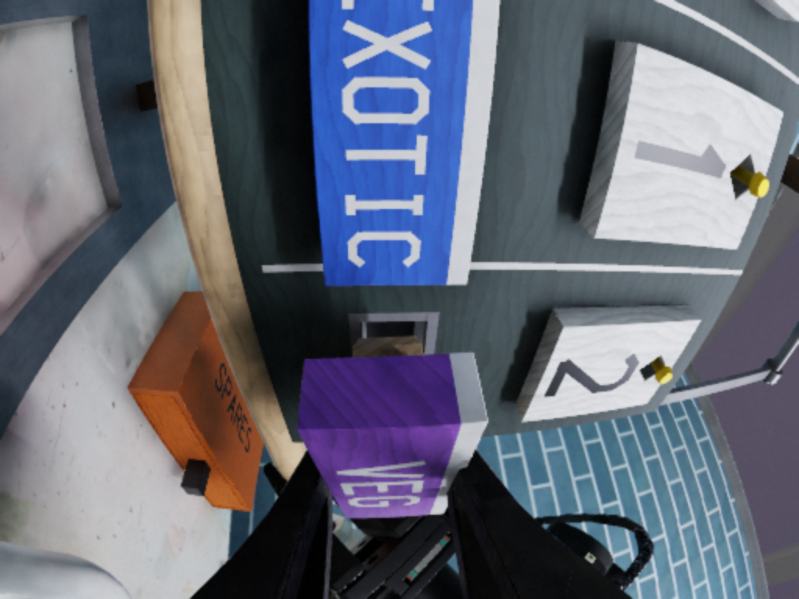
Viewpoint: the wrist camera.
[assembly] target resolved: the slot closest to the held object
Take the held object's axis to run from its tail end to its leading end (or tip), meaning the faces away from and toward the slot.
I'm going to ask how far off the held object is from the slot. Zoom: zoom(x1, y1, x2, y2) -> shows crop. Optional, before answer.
zoom(160, 180, 520, 540)
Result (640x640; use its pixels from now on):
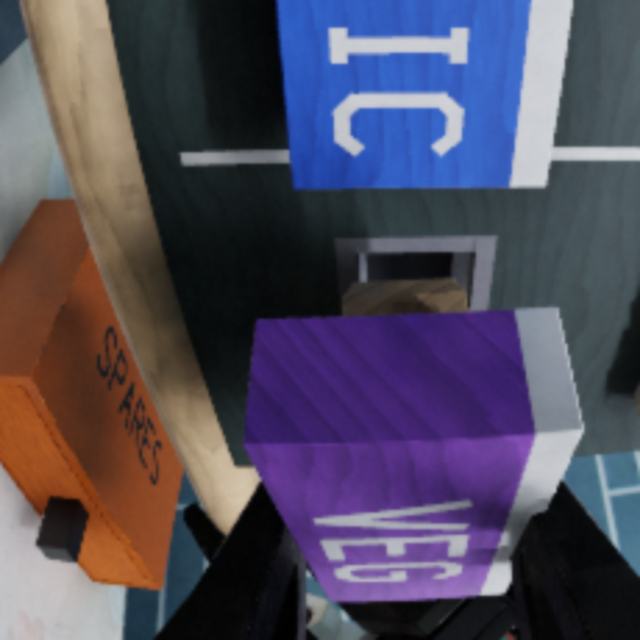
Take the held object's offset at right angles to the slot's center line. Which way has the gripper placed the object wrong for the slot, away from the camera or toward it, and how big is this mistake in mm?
Toward the camera, 10.8 mm.
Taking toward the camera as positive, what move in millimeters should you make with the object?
-10.8 mm
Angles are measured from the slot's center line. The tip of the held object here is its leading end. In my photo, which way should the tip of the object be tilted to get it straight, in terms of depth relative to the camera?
Away from the camera
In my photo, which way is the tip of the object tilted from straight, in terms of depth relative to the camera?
Toward the camera
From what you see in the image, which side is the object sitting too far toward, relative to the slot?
The left
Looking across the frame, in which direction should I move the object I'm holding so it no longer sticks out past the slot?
To the right.
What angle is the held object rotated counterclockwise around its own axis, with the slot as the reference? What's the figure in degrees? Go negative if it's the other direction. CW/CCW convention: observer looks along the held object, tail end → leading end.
1.8
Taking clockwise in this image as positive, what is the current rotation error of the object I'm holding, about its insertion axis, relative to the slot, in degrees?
-1.8°
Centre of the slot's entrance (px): (414, 333)
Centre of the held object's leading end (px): (405, 347)
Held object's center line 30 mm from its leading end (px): (414, 511)
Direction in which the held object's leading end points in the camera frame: [-0.06, -0.71, 0.71]
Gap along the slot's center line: 12.6 mm
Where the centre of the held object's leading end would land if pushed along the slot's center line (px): (403, 295)
